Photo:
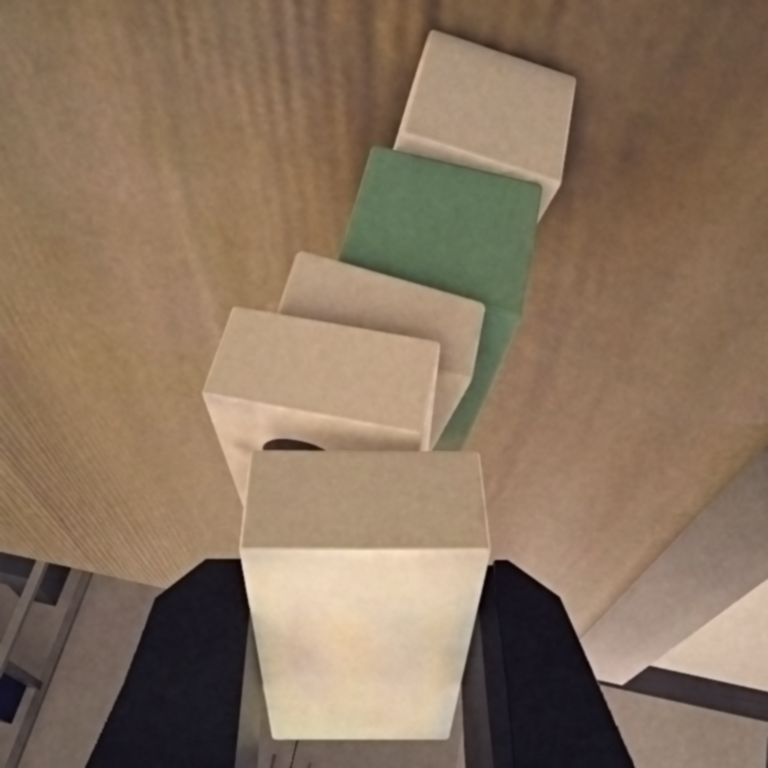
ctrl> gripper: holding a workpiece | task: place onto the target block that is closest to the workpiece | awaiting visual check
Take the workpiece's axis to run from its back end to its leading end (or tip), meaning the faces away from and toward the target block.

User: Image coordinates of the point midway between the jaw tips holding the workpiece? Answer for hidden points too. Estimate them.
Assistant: (363, 596)
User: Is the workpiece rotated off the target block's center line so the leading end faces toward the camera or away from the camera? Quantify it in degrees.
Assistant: Away, 14 degrees
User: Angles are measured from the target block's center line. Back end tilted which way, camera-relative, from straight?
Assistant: Toward the camera.
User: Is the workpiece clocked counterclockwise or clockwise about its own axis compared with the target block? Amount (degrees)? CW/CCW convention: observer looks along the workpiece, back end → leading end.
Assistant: 0 degrees
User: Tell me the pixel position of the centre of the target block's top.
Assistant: (322, 502)
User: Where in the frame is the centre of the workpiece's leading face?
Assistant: (362, 568)
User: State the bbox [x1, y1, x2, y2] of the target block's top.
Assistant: [197, 391, 423, 579]
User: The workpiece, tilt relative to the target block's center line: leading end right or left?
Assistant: Left
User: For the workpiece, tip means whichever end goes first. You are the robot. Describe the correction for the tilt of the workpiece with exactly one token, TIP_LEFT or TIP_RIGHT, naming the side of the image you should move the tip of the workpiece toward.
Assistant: TIP_RIGHT
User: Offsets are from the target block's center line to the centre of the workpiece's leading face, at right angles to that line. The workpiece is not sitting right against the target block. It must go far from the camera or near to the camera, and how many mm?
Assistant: Far from the camera, by 1.6 mm.
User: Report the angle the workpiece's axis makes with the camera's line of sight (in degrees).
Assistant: 59 degrees
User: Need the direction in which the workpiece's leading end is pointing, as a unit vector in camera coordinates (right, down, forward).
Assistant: [-0.02, -0.73, 0.68]
